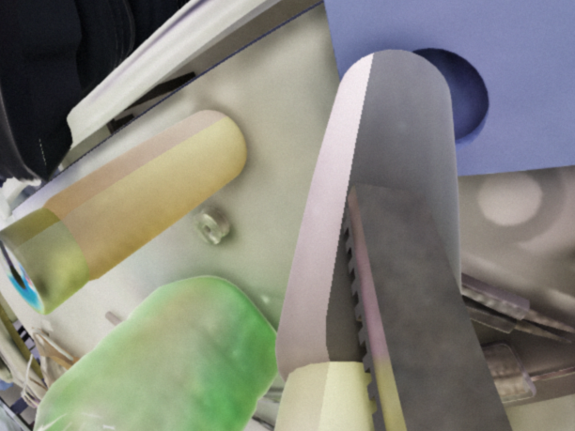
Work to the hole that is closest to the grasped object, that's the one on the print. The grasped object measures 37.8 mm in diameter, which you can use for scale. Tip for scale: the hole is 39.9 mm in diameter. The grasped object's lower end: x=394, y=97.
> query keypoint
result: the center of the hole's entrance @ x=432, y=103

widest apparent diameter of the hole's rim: 112 px
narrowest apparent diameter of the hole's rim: 105 px
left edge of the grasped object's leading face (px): x=341, y=98
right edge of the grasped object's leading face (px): x=448, y=96
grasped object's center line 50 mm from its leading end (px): x=384, y=194
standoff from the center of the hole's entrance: 8.2 mm
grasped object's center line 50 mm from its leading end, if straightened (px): x=342, y=157
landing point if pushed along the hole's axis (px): x=400, y=91
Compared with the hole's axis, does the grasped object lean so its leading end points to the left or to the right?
left
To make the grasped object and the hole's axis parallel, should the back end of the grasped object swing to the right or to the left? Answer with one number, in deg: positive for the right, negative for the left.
-11
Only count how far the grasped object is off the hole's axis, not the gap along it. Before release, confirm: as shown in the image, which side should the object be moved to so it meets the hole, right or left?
Right
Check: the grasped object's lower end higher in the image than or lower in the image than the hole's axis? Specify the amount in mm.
higher, 3.9 mm
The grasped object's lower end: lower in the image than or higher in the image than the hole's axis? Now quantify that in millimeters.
higher, 3.9 mm
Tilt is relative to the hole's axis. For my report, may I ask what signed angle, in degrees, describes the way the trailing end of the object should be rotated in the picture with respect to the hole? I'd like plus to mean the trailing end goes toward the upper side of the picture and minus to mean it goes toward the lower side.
+11°
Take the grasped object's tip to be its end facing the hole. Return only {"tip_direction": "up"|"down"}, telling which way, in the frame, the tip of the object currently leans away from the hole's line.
{"tip_direction": "up"}
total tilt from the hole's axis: 16°
